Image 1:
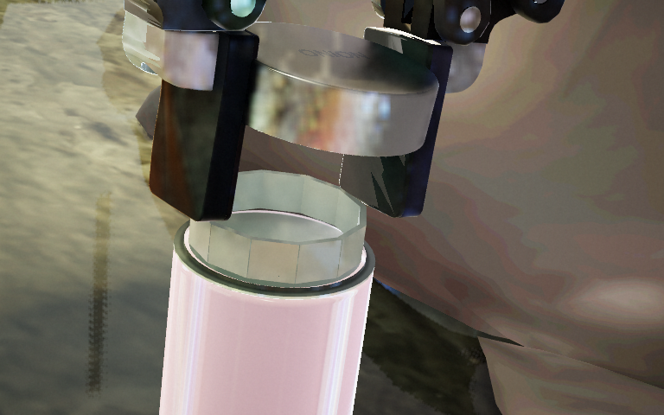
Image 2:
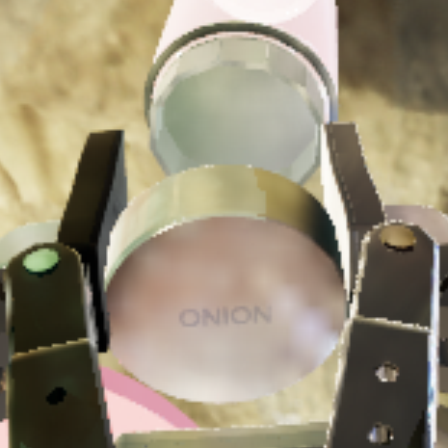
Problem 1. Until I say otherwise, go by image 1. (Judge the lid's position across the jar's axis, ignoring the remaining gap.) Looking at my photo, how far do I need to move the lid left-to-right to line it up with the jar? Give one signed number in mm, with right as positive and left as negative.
-5 mm
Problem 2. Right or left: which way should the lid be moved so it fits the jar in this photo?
left
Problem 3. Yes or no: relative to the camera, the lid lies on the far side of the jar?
No
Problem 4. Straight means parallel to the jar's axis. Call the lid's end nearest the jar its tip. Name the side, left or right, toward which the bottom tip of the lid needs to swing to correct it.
right
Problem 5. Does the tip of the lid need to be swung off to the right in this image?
Yes.
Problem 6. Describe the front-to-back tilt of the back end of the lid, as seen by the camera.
Leaning away from the camera
